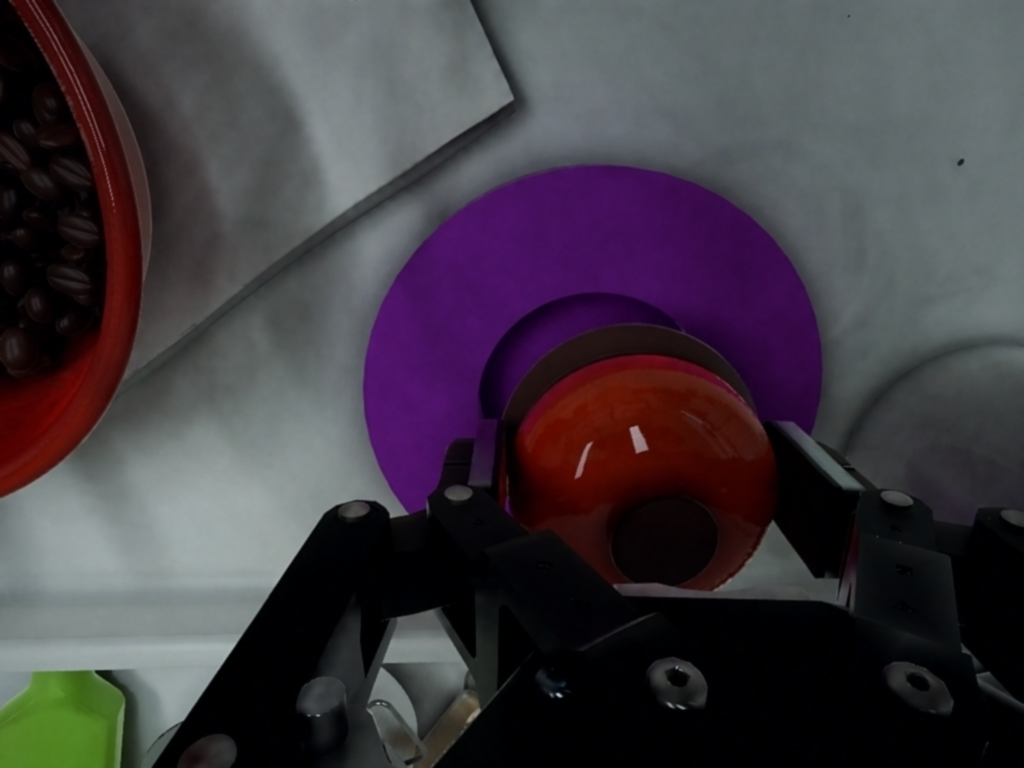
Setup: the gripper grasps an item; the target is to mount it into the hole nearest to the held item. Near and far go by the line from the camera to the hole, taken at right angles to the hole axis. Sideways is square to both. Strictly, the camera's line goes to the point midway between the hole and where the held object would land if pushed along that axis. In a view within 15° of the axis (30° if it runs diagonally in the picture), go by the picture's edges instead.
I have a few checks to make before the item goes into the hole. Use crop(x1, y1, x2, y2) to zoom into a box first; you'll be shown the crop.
crop(390, 170, 820, 600)
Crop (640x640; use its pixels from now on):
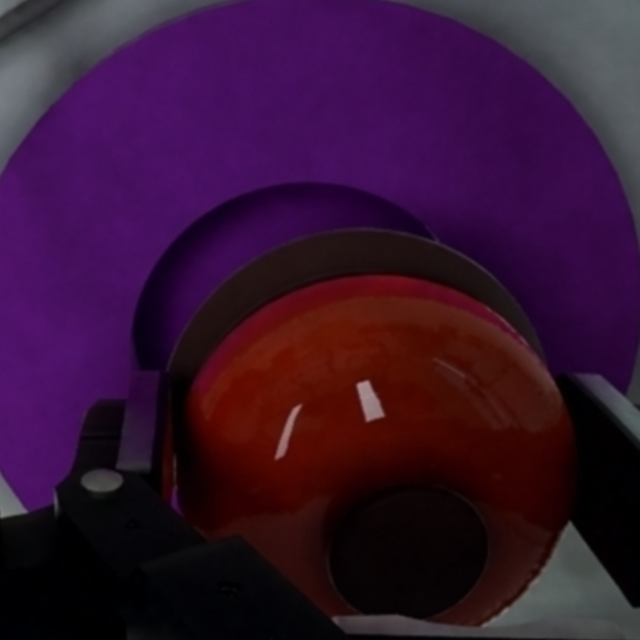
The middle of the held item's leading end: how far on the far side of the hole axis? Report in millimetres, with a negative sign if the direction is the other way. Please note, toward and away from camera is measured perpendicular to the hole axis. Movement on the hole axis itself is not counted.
3.4
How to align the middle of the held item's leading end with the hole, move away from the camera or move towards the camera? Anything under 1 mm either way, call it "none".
towards
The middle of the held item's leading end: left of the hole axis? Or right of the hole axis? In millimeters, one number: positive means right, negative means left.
5.1
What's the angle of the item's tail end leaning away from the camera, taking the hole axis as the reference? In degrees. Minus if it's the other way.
-1
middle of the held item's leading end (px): (348, 414)
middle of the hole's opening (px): (300, 353)
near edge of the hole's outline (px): (243, 193)
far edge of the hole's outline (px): (349, 494)
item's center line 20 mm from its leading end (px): (371, 469)
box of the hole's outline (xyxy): [131, 183, 474, 502]
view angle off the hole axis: 25 deg
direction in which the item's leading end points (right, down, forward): [-0.01, -0.35, 0.94]
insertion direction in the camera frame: [0.00, -0.36, 0.93]
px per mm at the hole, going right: 4.8
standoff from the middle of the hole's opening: 25.1 mm
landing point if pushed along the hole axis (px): (328, 360)
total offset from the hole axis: 6.1 mm
